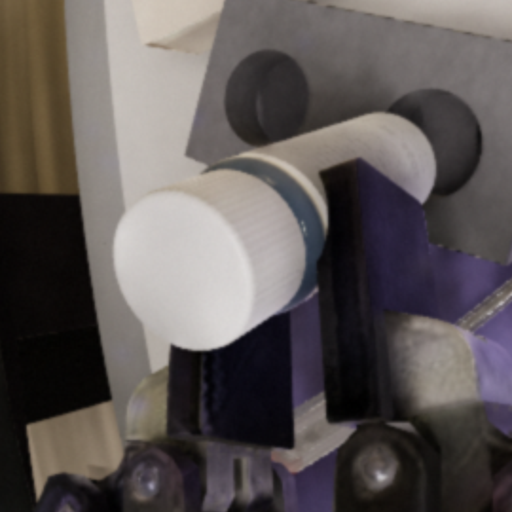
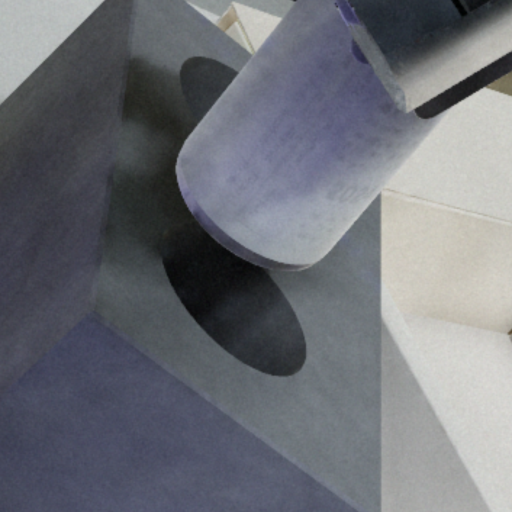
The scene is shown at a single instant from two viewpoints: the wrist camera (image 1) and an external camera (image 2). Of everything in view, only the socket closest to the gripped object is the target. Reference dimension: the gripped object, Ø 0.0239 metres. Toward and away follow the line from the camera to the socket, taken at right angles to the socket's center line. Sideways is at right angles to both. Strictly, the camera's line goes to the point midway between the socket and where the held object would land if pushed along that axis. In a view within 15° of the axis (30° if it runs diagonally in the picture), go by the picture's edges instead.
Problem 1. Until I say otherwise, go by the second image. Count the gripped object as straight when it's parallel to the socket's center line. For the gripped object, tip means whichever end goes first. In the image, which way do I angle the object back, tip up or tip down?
Tip up
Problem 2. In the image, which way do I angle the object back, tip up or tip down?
Tip up
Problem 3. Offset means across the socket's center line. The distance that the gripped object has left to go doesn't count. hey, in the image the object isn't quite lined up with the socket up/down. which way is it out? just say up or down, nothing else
up
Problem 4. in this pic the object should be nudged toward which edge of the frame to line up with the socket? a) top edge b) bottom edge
b
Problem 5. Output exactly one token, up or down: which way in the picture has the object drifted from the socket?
up
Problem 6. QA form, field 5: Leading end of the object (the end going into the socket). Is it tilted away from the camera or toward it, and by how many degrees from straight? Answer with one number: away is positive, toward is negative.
9°
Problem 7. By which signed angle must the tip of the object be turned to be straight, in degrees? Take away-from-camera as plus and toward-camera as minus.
-9°
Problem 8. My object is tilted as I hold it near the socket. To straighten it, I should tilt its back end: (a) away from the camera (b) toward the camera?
a
